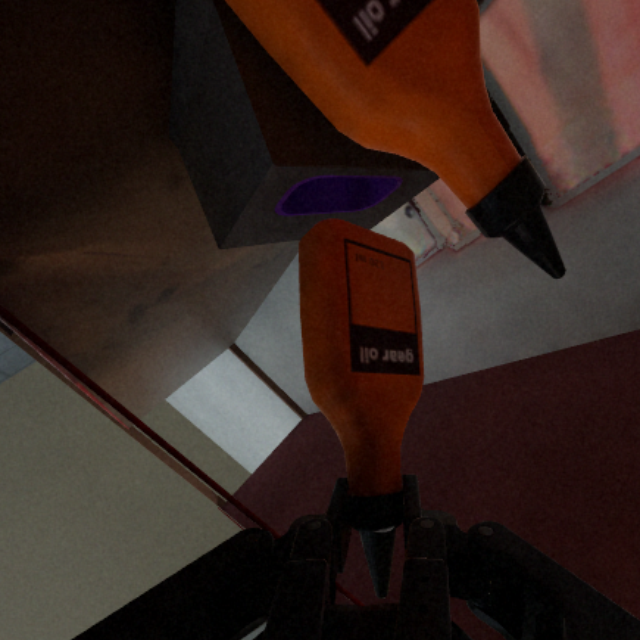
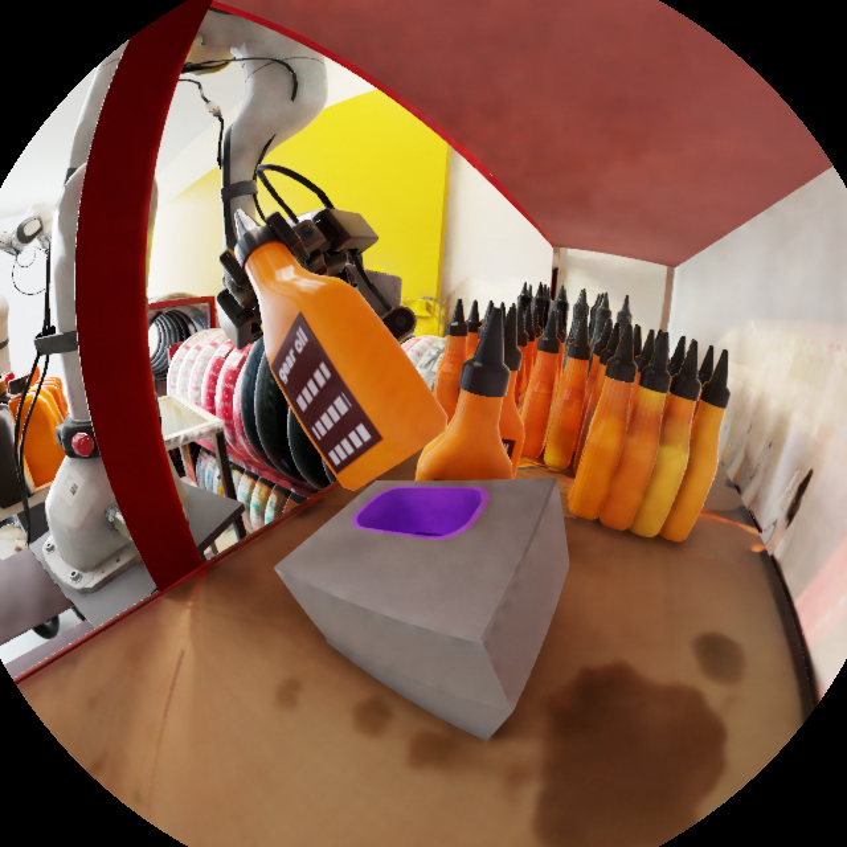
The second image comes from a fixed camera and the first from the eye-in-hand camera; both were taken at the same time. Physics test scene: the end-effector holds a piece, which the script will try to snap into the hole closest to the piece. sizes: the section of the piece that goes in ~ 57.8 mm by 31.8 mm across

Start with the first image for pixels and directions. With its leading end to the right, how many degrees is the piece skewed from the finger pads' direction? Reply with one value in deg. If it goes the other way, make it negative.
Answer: -3

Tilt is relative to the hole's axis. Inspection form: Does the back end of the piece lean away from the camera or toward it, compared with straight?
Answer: The back end leans 17° toward the camera.

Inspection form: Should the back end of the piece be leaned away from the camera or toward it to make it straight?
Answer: The back end should be leaned 17° away from the camera.

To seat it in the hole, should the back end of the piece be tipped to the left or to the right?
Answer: right
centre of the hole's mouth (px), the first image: (342, 196)
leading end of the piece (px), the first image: (359, 244)
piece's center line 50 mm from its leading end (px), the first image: (365, 344)
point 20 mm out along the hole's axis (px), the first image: (356, 238)
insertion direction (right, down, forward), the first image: [-0.33, -0.93, -0.15]
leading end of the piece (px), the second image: (397, 462)
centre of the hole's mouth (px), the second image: (415, 508)
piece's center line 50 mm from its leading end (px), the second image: (330, 363)
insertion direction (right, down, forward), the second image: [0.32, 0.91, 0.27]
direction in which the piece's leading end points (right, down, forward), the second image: [0.57, 0.82, -0.01]
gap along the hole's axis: 2.3 cm
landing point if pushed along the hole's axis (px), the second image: (415, 508)
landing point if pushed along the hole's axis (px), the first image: (342, 196)

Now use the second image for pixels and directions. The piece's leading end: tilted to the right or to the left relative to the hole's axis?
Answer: right

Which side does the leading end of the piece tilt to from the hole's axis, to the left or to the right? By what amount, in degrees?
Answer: right, 13°

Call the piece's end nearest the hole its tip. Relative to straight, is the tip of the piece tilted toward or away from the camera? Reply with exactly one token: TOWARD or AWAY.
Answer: TOWARD

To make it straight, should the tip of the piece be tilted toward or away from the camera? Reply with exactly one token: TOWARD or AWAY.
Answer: AWAY
